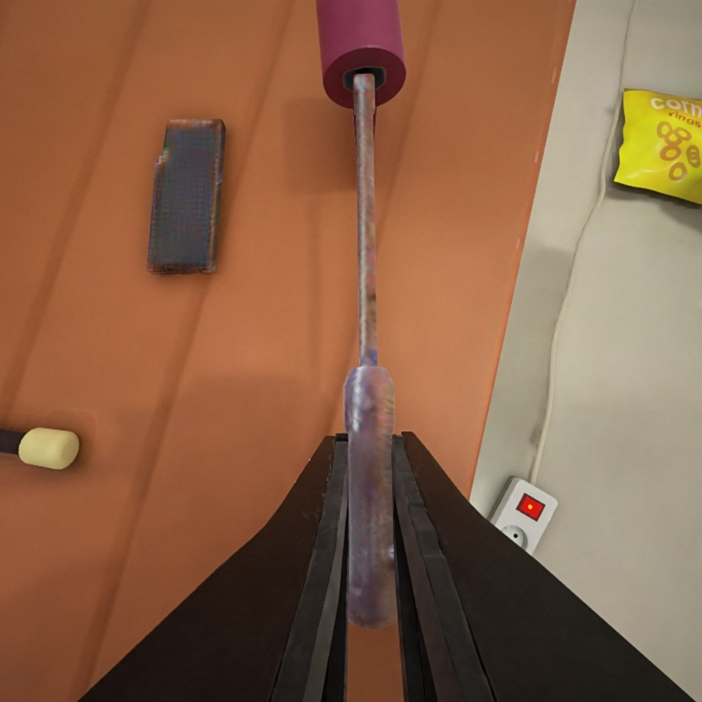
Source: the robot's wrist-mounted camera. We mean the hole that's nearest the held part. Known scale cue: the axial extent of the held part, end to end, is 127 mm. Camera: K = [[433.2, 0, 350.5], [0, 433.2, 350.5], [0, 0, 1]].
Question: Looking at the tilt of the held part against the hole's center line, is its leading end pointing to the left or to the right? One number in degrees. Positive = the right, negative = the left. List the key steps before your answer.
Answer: Leading end at (363, 76)
50 mm back along its center line: (366, 270)
If it were straight, that would be at (383, 269)
The difference has a component of 16.1 px to the left
At about 4.27 px/mm, that's 16.1 / 4.27 = 3.8 mm
Its back end leans asin(3.8 / 50) = 4° that way, so its leading end points to the right
Answer: 4

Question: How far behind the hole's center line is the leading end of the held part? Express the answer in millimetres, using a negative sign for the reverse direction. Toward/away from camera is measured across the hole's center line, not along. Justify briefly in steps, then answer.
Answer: Leading end at (363, 76), hole at (364, 81)
Gap along the axis ≈ 1.4 mm
Pushed straight in, it lands at (363, 71)
Its miss has a component of 10.2 px toward the viewer
Scale that way ≈ 2.94 px/mm
Offset = 10.2 / 2.94 = 3.5 mm
Answer: -3.5
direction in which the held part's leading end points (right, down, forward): [-0.01, -0.99, 0.13]
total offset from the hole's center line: 3.5 mm
